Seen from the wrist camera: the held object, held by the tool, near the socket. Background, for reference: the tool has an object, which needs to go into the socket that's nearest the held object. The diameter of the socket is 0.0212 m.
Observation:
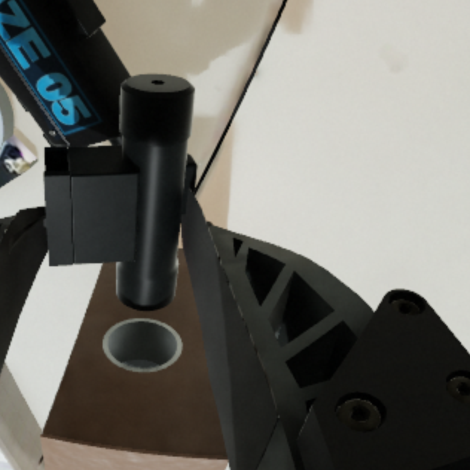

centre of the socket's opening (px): (142, 343)
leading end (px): (145, 293)
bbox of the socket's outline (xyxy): [107, 321, 177, 368]
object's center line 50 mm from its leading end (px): (155, 137)
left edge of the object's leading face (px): (115, 291)
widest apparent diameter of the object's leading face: 59 px
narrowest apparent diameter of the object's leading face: 39 px
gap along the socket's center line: 17.1 mm
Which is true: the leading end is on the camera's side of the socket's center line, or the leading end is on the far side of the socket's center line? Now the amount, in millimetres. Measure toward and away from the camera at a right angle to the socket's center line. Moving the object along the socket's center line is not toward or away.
far side, 4.3 mm
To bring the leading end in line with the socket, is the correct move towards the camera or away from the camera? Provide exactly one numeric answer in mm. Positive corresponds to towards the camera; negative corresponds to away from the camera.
+4.3
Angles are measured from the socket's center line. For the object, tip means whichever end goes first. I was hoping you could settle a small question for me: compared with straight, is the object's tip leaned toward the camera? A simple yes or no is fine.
No
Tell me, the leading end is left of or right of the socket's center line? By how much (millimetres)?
left, 0.3 mm
